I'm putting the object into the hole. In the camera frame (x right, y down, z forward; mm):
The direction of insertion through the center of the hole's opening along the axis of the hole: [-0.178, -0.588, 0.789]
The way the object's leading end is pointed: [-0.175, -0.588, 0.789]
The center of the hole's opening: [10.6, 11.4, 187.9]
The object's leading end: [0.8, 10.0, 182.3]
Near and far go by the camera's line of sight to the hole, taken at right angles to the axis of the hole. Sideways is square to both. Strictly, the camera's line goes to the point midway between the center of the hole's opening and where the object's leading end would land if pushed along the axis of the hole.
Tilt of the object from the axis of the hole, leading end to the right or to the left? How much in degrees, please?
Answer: 0°
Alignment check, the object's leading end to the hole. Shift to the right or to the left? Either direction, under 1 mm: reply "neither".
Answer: Right
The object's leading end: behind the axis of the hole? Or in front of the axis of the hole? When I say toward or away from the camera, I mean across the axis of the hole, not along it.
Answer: In front
